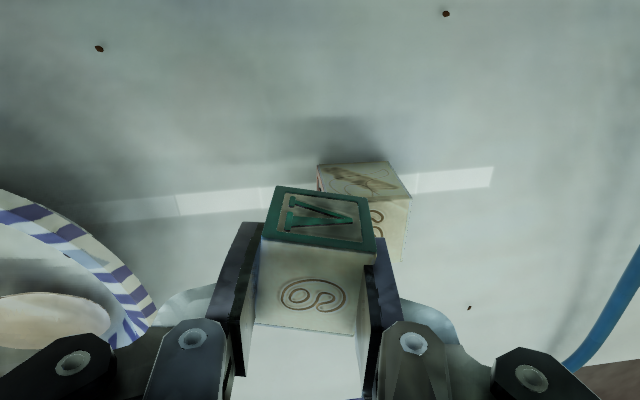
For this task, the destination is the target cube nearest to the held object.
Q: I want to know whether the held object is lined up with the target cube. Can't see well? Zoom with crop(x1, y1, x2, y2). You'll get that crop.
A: crop(110, 20, 430, 340)
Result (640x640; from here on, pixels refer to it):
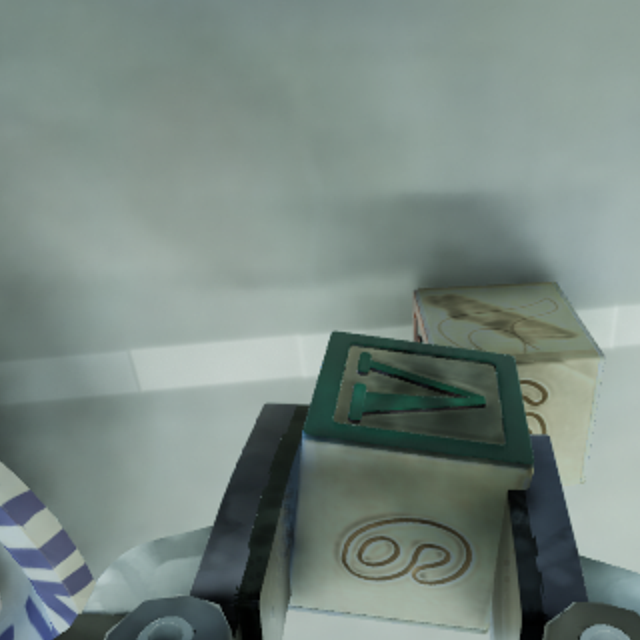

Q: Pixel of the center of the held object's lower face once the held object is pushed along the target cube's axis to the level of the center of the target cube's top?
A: (406, 404)

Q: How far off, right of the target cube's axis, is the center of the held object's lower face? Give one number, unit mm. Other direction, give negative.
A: -17.4

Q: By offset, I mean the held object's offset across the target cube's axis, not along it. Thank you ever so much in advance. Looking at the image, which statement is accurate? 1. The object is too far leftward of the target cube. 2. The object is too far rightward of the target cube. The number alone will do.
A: 1

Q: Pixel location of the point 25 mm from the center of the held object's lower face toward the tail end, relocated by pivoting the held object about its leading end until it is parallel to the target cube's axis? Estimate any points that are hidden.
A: (429, 530)

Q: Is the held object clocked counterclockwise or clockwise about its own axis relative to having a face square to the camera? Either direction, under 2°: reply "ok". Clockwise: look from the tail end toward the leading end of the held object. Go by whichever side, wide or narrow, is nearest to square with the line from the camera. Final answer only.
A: Clockwise

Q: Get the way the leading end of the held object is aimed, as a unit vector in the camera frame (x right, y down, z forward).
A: [0.03, -0.46, 0.89]

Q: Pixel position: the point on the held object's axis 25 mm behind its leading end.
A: (401, 518)

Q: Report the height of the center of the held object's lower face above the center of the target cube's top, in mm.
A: 4.9 mm

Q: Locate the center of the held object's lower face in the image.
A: (409, 421)

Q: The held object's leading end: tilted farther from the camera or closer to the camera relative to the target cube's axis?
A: Farther

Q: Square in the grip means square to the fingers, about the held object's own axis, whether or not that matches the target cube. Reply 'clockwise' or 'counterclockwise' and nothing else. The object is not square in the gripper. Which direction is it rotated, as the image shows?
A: clockwise

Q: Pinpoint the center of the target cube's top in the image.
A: (515, 430)

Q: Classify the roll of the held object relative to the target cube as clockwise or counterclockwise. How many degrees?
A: Clockwise, 8.9°

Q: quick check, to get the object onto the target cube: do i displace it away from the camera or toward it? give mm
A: away from the camera, 12.4 mm
